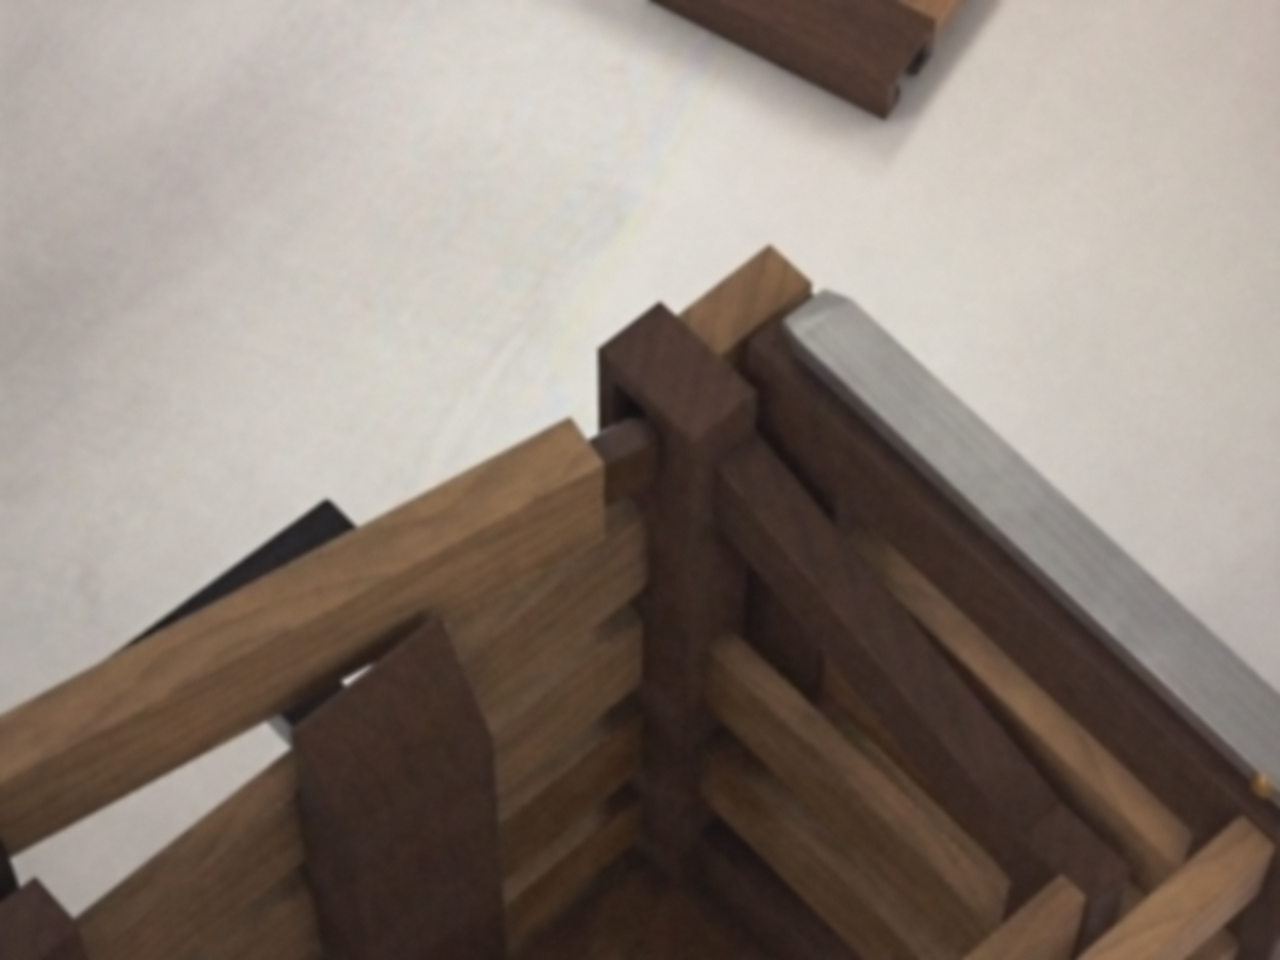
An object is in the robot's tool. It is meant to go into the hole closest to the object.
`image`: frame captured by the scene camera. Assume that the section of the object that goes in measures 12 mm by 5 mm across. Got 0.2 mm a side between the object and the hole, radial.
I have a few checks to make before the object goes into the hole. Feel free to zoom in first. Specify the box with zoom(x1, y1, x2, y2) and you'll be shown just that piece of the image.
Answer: zoom(270, 240, 720, 690)
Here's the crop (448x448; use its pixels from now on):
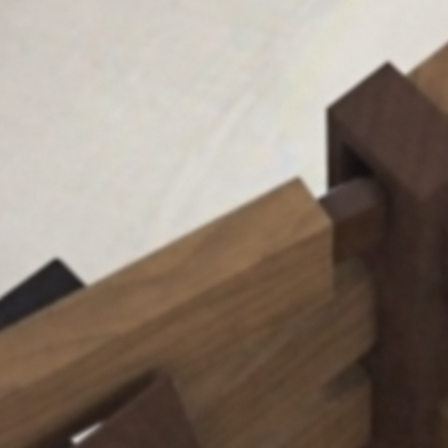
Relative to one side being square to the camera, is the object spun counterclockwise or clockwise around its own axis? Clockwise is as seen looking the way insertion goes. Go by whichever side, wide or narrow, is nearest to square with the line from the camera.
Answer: counterclockwise
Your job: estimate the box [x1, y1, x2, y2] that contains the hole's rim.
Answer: [343, 143, 372, 222]
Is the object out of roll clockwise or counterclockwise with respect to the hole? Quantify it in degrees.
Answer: 0°
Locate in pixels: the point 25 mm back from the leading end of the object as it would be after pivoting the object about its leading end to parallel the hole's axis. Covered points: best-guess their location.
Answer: [244, 310]
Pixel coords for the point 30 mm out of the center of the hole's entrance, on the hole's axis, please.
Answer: [195, 310]
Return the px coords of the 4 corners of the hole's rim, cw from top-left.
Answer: [344, 143], [372, 170], [371, 222], [343, 195]
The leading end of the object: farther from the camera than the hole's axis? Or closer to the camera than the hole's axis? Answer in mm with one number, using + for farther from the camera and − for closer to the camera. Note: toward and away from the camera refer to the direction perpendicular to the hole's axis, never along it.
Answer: -4
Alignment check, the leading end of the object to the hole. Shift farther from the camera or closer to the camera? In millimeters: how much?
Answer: 4 mm farther
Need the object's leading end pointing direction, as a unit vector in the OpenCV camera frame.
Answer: [0.85, -0.45, 0.26]
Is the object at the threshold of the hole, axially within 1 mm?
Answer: yes
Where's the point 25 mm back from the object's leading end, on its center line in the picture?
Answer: [224, 286]
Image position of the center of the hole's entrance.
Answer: [357, 183]
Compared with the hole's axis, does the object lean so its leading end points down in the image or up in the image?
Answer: down
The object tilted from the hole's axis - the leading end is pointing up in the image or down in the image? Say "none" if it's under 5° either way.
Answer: down
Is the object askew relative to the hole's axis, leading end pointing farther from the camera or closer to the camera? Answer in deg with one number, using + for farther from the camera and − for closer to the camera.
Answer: -4
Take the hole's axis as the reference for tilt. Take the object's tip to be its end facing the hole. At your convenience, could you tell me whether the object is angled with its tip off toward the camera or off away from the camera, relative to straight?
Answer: Toward
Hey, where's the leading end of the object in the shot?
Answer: [379, 204]
